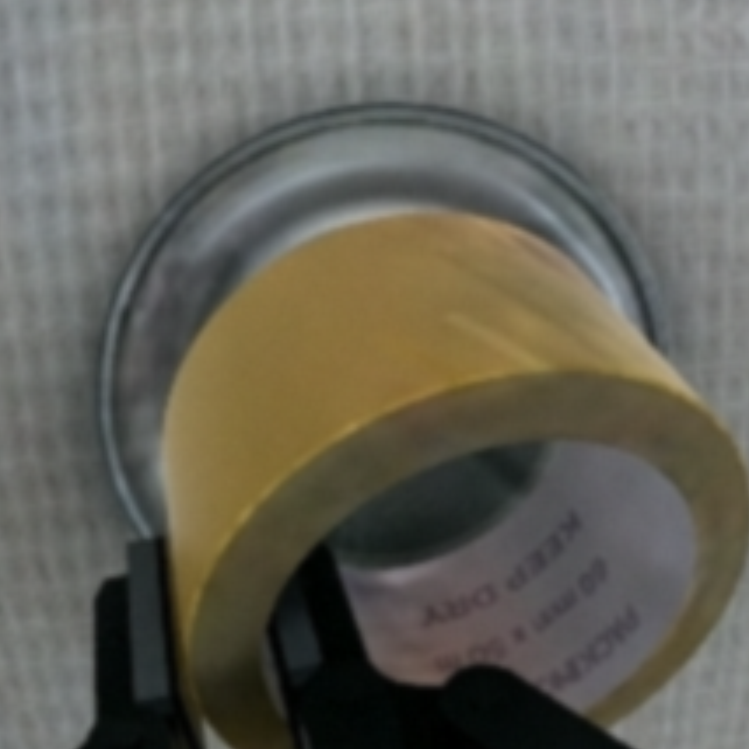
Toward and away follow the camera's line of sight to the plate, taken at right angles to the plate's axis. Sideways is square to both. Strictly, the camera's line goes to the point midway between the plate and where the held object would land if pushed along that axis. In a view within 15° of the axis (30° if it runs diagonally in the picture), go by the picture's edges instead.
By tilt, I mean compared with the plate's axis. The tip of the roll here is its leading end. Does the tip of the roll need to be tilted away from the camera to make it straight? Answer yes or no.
yes

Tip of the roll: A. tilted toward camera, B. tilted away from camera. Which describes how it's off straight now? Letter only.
A

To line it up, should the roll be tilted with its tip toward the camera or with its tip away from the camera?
Tilt it 21° with its tip away from the camera.
